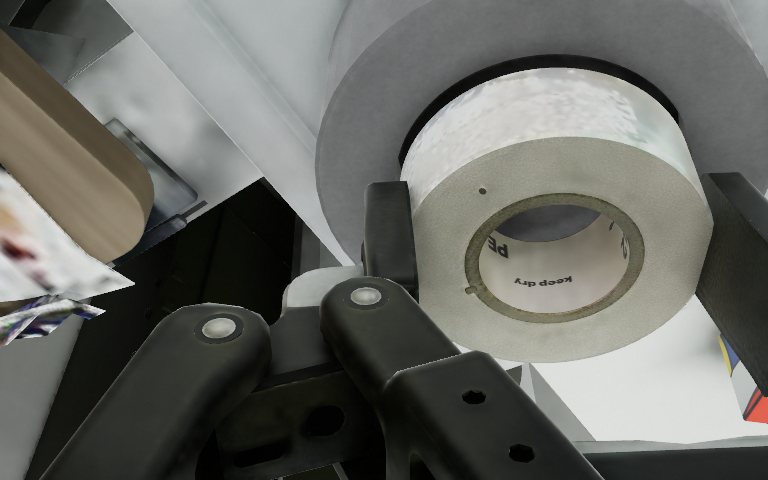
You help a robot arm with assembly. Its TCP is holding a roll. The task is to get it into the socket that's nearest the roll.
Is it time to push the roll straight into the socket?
No. Shift the roll 4 mm away from the camera. Then slide it straight in.
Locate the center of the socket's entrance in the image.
(541, 181)
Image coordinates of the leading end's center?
(542, 190)
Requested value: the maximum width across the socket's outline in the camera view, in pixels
298 px
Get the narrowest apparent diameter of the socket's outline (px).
226 px
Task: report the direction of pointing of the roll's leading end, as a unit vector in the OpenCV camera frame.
[0.03, -0.67, 0.75]
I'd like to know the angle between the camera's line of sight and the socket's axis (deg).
40°
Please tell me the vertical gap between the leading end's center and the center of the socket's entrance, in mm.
8 mm
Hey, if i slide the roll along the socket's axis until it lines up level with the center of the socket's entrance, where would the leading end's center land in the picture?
(538, 164)
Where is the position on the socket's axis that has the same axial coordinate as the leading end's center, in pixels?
(545, 207)
